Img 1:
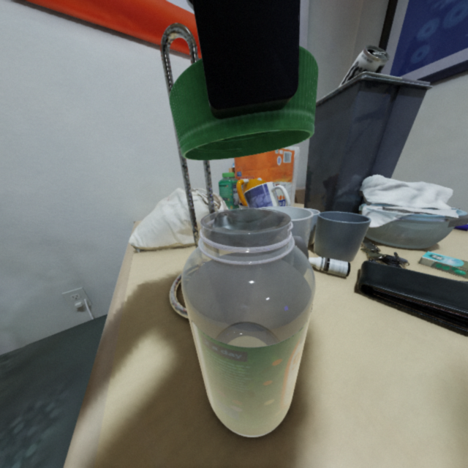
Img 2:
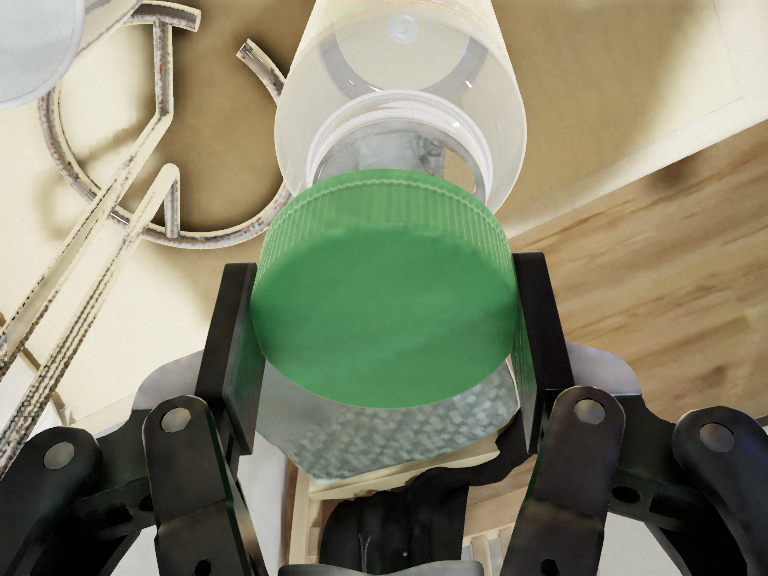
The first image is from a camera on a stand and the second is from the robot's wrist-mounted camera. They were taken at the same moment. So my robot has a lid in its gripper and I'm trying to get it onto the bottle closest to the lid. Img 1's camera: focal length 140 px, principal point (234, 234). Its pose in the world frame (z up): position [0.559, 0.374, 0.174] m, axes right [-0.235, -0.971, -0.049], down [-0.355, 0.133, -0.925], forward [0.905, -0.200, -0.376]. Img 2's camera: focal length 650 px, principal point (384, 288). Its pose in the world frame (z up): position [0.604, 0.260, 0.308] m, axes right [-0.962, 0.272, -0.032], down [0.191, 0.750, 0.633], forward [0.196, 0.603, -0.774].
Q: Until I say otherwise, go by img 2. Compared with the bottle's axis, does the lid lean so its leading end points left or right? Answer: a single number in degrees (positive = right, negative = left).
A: -1

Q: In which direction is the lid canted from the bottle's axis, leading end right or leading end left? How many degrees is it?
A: Left, 1°

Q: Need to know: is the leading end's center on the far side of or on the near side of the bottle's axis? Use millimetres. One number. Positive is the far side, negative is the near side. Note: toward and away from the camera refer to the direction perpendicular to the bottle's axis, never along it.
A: -1

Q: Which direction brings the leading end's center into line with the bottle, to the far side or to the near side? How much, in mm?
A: Far side, 1 mm

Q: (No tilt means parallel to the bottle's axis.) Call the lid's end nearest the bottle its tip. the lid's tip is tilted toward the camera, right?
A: yes

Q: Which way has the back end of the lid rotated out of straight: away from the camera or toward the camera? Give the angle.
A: Away from the camera, 5°
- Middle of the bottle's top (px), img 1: (244, 216)
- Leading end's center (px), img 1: (244, 149)
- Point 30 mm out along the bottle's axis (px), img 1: (243, 155)
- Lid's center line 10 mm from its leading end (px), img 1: (242, 124)
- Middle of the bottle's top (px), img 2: (398, 201)
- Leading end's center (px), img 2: (385, 272)
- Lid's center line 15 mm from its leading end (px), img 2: (384, 318)
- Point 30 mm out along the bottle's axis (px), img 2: (396, 267)
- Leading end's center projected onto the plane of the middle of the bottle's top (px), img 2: (389, 199)
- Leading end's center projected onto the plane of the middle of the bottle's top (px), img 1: (245, 215)

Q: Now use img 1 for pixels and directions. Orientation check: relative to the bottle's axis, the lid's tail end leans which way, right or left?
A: Left

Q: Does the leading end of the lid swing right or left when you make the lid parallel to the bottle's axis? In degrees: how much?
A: Left, 5°

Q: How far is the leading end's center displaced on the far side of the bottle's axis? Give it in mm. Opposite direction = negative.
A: 2

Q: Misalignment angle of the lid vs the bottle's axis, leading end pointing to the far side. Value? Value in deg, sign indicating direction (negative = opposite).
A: 1

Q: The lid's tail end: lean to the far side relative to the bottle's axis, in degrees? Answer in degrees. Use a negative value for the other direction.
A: -1
